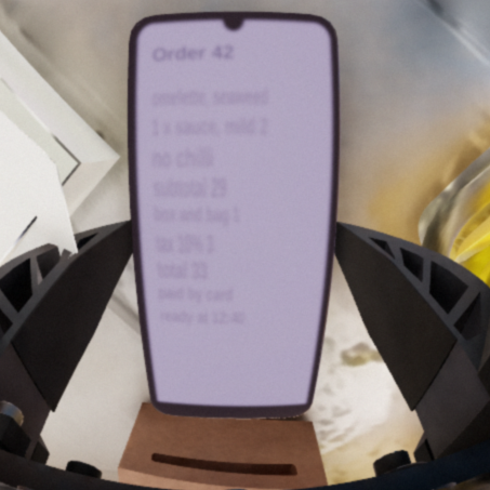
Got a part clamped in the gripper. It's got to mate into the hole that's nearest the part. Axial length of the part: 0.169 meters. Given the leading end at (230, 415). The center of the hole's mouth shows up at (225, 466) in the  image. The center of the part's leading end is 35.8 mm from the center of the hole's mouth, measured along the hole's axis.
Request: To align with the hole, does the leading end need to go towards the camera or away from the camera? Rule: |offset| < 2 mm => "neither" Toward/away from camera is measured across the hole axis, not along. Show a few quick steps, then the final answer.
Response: Leading end at (230, 415), hole at (225, 466)
Gap along the axis ≈ 35.8 mm
Pushed straight in, it lands at (220, 458)
Its miss has a component of 6.8 px away from the camera
Scale that way ≈ 1.38 px/mm
Offset = 6.8 / 1.38 = 4.9 mm
Final answer: Towards

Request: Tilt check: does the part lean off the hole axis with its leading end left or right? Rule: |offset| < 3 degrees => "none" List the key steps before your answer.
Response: Leading end at (230, 415)
50 mm back along its center line: (232, 330)
If it were straight, that would be at (249, 329)
The difference has a component of 17.0 px left
At about 2.51 px/mm, that's 17.0 / 2.51 = 6.8 mm
Its back end leans asin(6.8 / 50) = 8° that way, so its leading end points right
Final answer: Right

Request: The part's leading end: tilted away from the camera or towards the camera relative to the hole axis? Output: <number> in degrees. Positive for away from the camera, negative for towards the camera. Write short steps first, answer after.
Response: If it were straight, the part would be seen about 45° from end-on
It's seen about 43° from end-on
Its back end leans 45 - 43 = 2° towards the camera, so its leading end points away from the camera
Final answer: +2

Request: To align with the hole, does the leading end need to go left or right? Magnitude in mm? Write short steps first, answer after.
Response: Leading end at (230, 415), hole at (225, 466)
Gap along the axis ≈ 35.8 mm
Pushed straight in, it lands at (220, 458)
Its miss has a component of 6.8 px left
Scale that way ≈ 1.92 px/mm
Offset = 6.8 / 1.92 = 3.5 mm
Final answer: 3.5 mm right

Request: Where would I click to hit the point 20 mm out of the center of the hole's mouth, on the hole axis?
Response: (231, 444)

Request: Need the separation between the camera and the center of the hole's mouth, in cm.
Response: 19.1 cm

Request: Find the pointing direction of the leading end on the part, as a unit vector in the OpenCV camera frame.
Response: [0.00, 0.99, 0.15]

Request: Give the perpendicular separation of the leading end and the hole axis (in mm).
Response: 6.1
